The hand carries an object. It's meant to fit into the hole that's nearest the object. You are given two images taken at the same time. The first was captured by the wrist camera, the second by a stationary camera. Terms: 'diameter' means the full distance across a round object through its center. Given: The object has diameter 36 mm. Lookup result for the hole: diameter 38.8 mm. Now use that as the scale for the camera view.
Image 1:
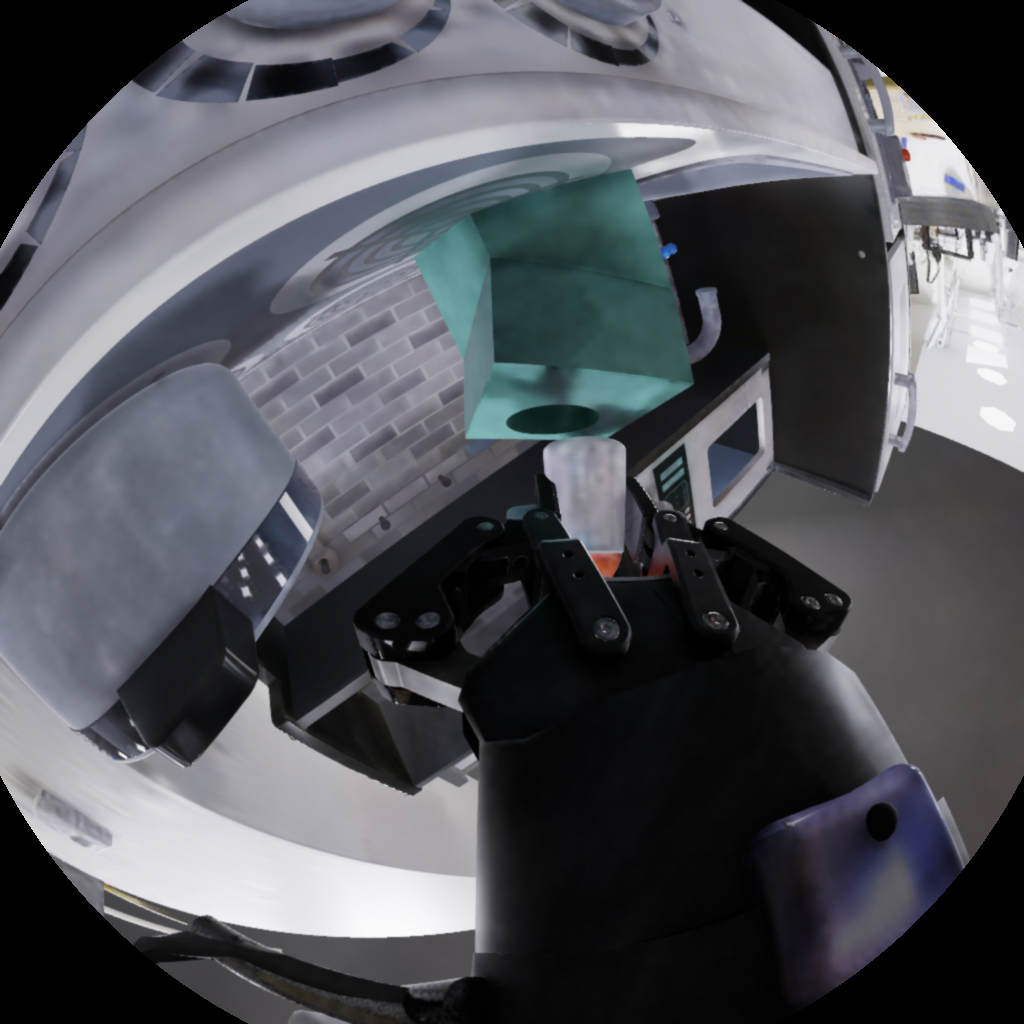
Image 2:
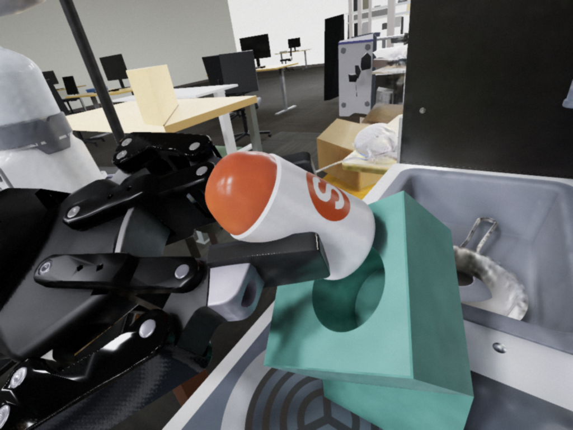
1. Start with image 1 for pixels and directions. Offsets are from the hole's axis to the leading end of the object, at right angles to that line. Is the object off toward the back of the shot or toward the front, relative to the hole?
Toward the back
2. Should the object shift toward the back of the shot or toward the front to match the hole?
Toward the front
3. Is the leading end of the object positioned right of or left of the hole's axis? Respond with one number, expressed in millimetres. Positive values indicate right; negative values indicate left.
+12
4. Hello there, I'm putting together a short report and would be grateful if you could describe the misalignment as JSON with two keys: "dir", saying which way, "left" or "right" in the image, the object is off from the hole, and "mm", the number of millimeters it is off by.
{"dir": "right", "mm": 12}
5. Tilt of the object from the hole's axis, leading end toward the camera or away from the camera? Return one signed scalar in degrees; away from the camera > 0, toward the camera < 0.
+2
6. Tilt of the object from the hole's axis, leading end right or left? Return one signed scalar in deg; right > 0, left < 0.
+3
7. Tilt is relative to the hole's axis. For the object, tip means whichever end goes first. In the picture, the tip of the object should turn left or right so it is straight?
left
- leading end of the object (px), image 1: [584, 447]
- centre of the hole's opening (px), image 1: [552, 421]
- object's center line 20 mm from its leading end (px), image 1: [585, 492]
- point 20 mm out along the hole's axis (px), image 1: [556, 468]
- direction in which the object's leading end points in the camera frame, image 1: [0.01, -0.99, 0.12]
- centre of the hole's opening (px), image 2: [344, 283]
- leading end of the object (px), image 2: [341, 239]
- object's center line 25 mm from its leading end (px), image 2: [296, 216]
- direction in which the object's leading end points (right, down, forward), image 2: [0.77, 0.37, 0.52]
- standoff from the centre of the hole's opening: 10 mm
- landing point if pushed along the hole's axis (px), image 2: [356, 247]
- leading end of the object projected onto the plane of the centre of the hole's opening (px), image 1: [582, 426]
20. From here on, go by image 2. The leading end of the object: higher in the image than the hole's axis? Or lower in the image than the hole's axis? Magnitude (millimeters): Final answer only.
higher, 16 mm
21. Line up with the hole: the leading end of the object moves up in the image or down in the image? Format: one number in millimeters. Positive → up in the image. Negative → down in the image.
-16
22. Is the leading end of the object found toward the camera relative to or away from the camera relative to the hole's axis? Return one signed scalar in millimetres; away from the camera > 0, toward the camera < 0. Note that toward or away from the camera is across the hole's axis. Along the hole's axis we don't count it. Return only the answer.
+4
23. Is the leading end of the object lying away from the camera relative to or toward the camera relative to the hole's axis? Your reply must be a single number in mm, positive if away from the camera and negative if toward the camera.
+4
